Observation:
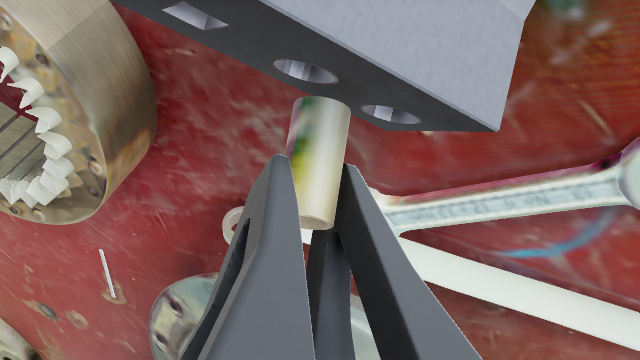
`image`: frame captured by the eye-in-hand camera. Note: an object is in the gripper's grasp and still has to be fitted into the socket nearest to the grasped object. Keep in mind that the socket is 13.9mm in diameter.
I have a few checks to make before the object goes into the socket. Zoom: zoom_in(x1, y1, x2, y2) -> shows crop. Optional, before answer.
zoom_in(180, 0, 420, 240)
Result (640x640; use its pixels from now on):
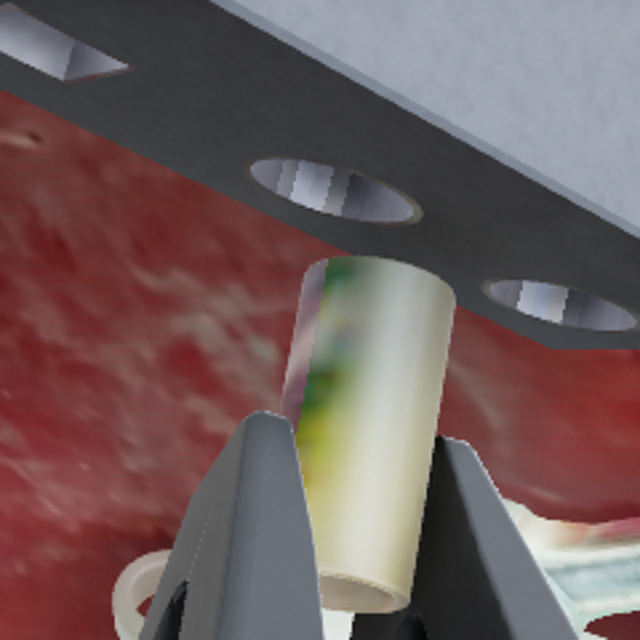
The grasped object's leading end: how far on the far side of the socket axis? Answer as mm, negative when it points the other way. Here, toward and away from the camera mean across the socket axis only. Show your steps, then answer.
Leading end at [379, 288], socket at [331, 191]
Gap along the axis ≈ 5.8 mm
Pushed straight in, it lands at [396, 224]
Its miss has a component of 14.4 px to the far side
Scale that way ≈ 3.15 px/mm
Offset = 14.4 / 3.15 = 4.6 mm
Final answer: 4.6
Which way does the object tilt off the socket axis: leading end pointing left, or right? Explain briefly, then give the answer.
Leading end at [379, 288]
20 mm back along its center line: [342, 509]
If it were straight, that would be at [320, 512]
The difference has a component of 20.1 px right
At about 12.0 px/mm, that's 20.1 / 12.0 = 1.7 mm
Its rear end leans asin(1.7 / 20) = 5° that way, so its leading end points left
Final answer: left
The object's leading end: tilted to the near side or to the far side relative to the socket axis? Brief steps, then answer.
If it were straight, the object would be seen about 77° from end-on
It's seen about 67° from end-on
Its rear end leans 77 - 67 = 10° to the near side, so its leading end points to the far side
Final answer: far side
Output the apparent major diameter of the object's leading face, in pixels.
153 px
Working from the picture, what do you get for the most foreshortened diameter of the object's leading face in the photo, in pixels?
60 px
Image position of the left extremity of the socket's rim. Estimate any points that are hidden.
[250, 169]
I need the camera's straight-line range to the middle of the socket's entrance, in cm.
15.1 cm
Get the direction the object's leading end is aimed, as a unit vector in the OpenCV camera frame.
[0.15, -0.94, 0.29]
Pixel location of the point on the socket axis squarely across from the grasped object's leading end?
[314, 257]
